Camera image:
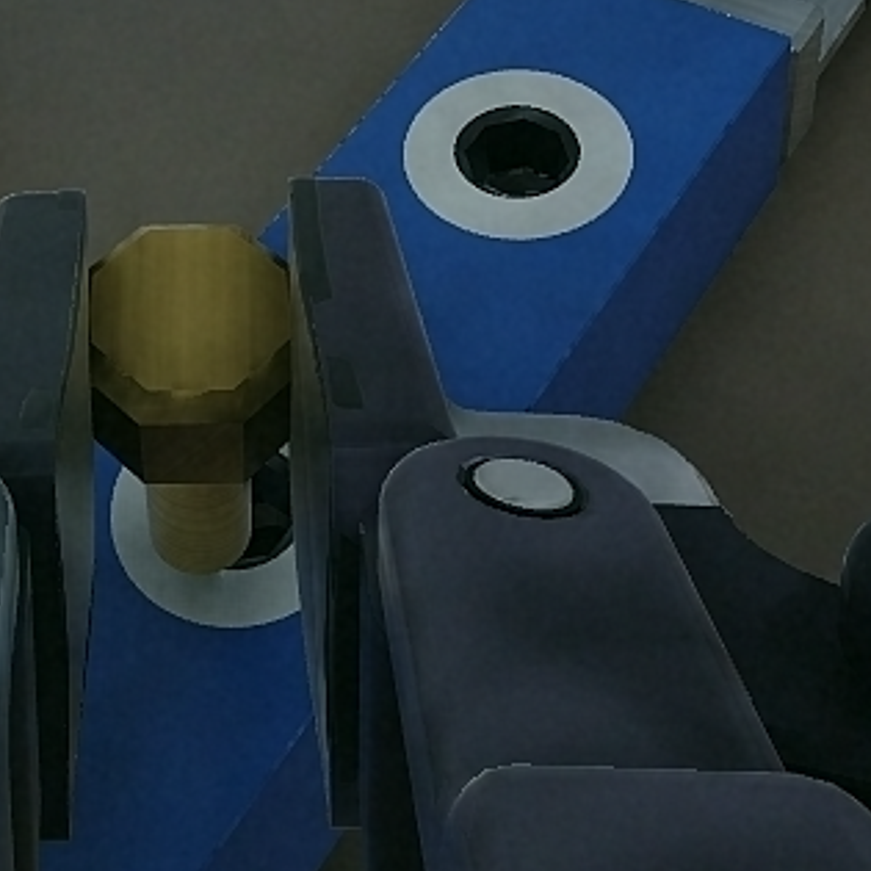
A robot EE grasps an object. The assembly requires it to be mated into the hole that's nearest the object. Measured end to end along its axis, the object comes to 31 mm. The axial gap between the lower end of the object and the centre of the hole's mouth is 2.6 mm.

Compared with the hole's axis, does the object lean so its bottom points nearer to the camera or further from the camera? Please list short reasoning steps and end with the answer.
Bottom at [200, 539]
30 mm back along its center line: [189, 313]
If it were straight, that would be at [129, 312]
The difference has a component of 15.4 px nearer to the camera
At about 12.1 px/mm, that's 15.4 / 12.1 = 1.3 mm
Its back end leans asin(1.3 / 30) = 2° that way, so its bottom points further from the camera
=> Further
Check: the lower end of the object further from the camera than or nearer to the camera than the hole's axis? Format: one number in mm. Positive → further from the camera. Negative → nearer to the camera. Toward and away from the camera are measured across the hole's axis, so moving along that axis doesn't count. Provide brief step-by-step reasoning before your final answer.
Bottom at [200, 539], hole at [236, 503]
Gap along the axis ≈ 2.6 mm
Pushed straight in, it lands at [205, 556]
Its miss has a component of 41.6 px nearer to the camera
Scale that way ≈ 11.25 px/mm
Offset = 41.6 / 11.25 = 3.7 mm
=> -3.7
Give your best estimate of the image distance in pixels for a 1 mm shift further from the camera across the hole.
11.0
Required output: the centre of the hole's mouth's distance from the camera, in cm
14.3 cm
